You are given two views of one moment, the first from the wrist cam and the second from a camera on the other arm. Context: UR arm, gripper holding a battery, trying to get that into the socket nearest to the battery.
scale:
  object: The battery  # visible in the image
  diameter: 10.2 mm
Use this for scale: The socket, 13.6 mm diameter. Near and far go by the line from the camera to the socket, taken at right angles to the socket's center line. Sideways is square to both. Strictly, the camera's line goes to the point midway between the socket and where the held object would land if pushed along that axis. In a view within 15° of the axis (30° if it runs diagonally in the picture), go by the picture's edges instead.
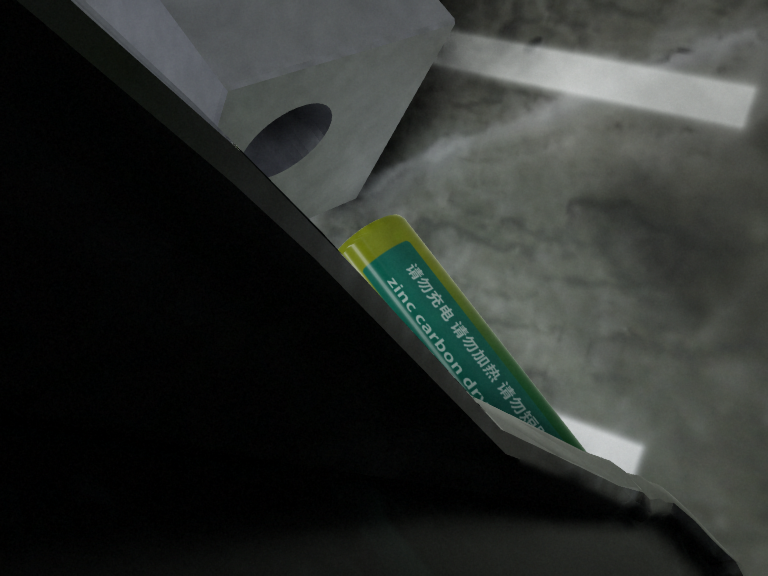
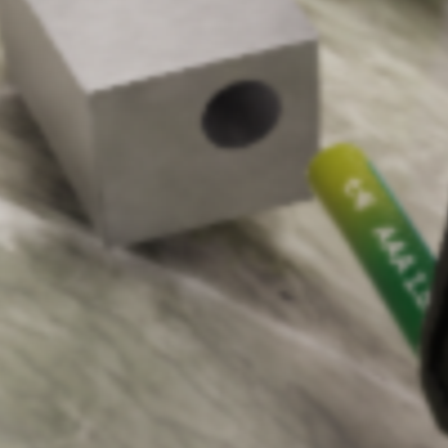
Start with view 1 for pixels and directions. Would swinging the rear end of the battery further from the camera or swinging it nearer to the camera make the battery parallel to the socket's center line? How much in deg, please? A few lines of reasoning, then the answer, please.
If it were straight, the battery would be seen about 74° from end-on
It's seen about 72° from end-on
Its rear end leans 74 - 72 = 2° nearer to the camera, so its leading end points further from the camera
=> 2 degrees further

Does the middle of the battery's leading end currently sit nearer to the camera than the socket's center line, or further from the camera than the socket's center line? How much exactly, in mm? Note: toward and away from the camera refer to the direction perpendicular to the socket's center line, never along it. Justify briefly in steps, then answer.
View 1: leading end at x=363, y=242, socket at x=286, y=142
View 2: leading end at x=335, y=167, socket at x=241, y=115
Let g be the gap along the axis, d the offset away from view 1's camera, and s the offset to the right in view 1
s ≈ 0.2 mm
In view 1 it looks 13.4 mm out along the axis: 0.91 g + 0.42 d = 13.4
In view 2 it looks 7.9 mm across the axis (right is positive): -0.98 d + 0.22 s = 7.9
Solving: g = 18.4 mm, d = -8.0 mm
=> 8.0 mm nearer
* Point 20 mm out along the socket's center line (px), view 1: x=380, y=268
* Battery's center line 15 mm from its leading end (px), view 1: x=446, y=351
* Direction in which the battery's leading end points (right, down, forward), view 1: [-0.58, -0.77, 0.25]
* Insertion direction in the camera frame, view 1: [-0.58, -0.78, 0.22]
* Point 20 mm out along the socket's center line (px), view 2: x=298, y=206
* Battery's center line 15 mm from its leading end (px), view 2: x=384, y=241
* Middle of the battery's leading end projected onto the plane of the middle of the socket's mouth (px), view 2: x=279, y=83
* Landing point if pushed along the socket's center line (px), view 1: x=270, y=117
